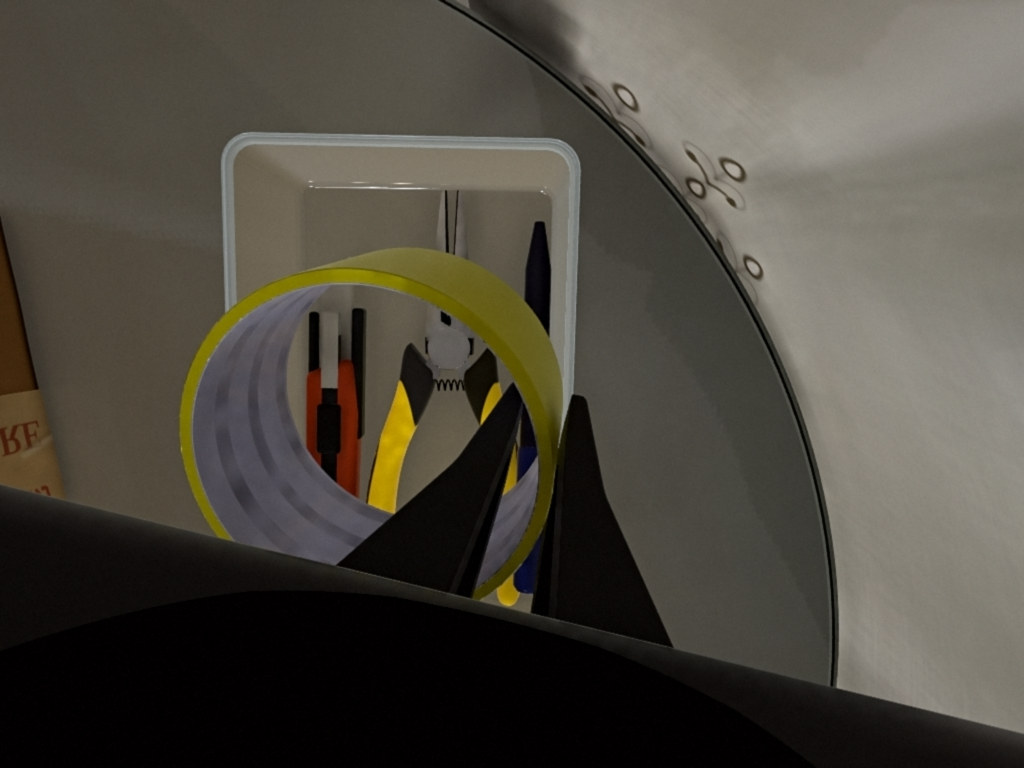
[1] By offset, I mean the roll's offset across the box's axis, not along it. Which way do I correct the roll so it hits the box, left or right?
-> left

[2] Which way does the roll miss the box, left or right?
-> right

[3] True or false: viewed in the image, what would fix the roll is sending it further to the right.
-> False

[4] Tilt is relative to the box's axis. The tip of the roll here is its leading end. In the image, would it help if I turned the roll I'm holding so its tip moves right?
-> No

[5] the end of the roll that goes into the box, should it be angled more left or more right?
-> left

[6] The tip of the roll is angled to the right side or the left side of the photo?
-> It is angled to the right side.

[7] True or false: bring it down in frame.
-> True

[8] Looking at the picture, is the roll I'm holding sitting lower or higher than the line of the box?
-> higher

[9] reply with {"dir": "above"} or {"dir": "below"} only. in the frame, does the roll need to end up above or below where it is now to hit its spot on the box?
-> {"dir": "below"}

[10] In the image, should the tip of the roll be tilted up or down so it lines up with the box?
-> down

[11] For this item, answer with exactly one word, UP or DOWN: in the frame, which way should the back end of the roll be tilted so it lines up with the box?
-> UP
